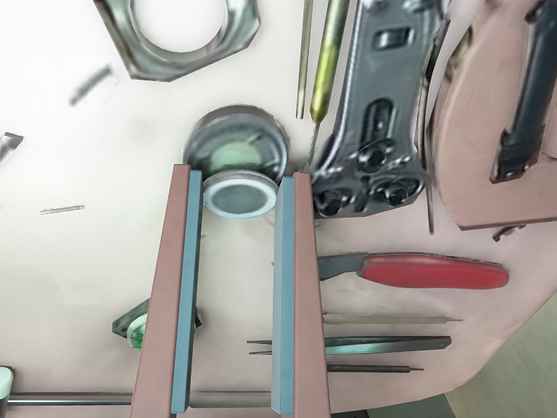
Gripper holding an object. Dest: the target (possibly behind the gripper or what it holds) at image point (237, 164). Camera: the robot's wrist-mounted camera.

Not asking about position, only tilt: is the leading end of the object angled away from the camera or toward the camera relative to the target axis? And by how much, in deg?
toward, 14.2 degrees
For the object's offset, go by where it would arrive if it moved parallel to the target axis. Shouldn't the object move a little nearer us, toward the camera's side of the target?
Yes
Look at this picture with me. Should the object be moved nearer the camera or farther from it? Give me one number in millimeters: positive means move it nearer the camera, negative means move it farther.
+6.5 mm
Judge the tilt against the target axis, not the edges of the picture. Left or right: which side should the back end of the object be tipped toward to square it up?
Right
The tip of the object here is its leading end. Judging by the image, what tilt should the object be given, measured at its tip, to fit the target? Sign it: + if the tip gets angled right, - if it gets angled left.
-13.4°
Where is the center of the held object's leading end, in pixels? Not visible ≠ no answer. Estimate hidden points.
[240, 191]
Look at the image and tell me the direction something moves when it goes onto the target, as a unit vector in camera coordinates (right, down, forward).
[-0.22, -0.65, 0.73]
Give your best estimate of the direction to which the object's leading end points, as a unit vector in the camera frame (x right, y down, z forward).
[-0.02, -0.84, 0.54]
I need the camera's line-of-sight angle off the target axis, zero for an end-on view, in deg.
36.8 degrees
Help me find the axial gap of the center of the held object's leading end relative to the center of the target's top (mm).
4.6 mm
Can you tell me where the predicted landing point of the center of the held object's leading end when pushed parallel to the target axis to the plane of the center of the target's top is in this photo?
[237, 182]
